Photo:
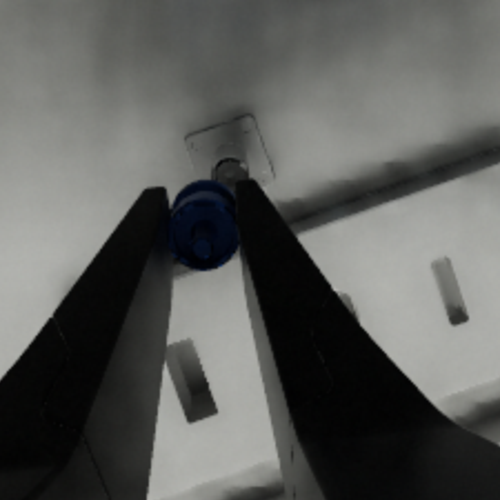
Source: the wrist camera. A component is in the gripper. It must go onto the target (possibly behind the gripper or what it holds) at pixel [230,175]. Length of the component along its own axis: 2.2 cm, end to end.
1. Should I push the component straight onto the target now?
Not yet. Swing the component's rear end 2.0 deg away from the camera, pivoting on its leading end. Move the component 4.6 mm right and 8.1 mm toward the camera. Then push it straight on.
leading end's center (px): [206, 213]
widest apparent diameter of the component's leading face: 70 px
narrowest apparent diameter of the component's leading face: 68 px
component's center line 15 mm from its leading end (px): [203, 235]
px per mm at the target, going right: 4.7
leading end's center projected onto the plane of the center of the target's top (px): [206, 212]
